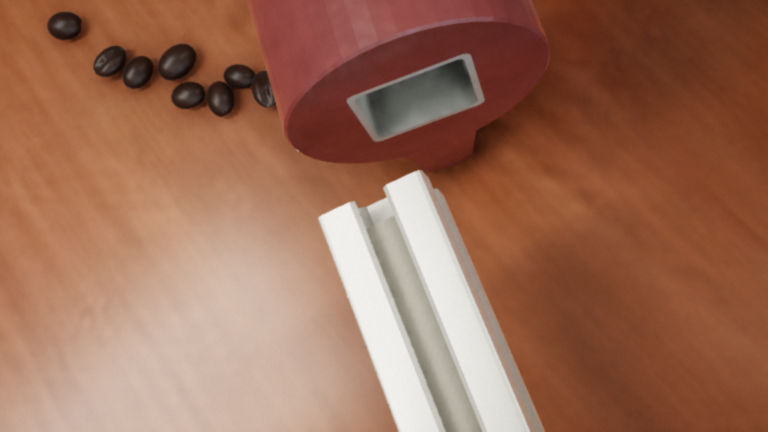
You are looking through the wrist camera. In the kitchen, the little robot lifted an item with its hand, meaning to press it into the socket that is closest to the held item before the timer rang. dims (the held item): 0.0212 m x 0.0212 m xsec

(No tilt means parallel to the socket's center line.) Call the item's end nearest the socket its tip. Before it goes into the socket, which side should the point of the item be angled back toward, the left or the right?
It should be angled back toward the right.
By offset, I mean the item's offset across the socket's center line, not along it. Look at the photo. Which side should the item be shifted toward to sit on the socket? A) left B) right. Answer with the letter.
B
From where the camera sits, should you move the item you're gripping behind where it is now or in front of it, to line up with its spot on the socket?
Behind
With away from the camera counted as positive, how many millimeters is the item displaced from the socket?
-4.1 mm
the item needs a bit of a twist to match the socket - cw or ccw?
cw
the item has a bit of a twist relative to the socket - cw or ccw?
ccw
